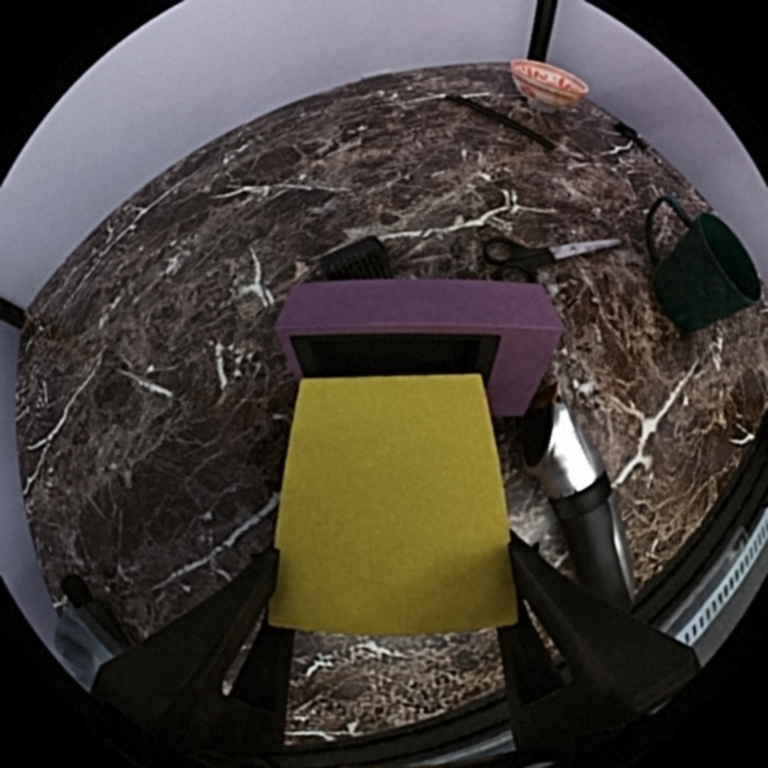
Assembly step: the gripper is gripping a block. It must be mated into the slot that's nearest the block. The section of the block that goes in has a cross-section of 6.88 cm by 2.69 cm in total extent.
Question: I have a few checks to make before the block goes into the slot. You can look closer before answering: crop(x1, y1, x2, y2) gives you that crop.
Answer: crop(110, 260, 560, 710)
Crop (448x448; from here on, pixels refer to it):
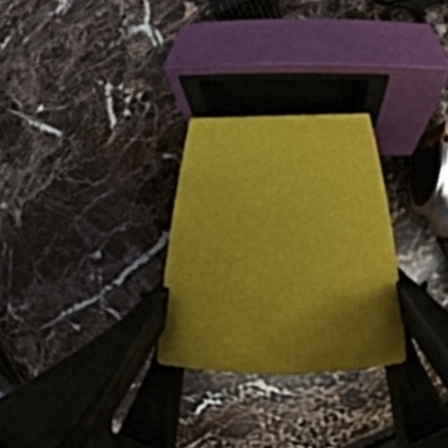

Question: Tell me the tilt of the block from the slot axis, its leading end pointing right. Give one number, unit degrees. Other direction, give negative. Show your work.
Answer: Leading end at (280, 135)
50 mm back along its center line: (281, 258)
If it were straight, that would be at (273, 258)
The difference has a component of 8.3 px right
At about 3.07 px/mm, that's 8.3 / 3.07 = 2.7 mm
Its tail end leans asin(2.7 / 50) = 3° that way, so its leading end points left
Final answer: -3

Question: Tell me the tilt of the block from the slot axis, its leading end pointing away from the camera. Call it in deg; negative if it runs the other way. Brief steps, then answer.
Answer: Leading end at (280, 135)
50 mm back along its center line: (281, 258)
If it were straight, that would be at (273, 258)
The difference has a component of 0.4 px away from the camera
At about 0.71 px/mm, that's 0.4 / 0.71 = 0.6 mm
Its tail end leans asin(0.6 / 50) = 1° that way, so its leading end points towards the camera
Final answer: -1

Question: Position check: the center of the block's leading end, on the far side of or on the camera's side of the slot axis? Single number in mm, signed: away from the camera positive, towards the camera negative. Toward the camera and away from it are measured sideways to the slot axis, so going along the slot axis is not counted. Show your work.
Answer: Leading end at (280, 135), slot at (283, 102)
Gap along the axis ≈ 14.5 mm
Pushed straight in, it lands at (281, 108)
Its miss has a component of 5.5 px away from the camera
Scale that way ≈ 1.55 px/mm
Offset = 5.5 / 1.55 = 3.5 mm
Final answer: 3.5

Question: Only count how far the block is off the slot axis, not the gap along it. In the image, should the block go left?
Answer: No
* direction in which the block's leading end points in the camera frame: [0.00, -0.79, 0.61]
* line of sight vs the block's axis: 54 degrees
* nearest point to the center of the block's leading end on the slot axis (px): (282, 129)
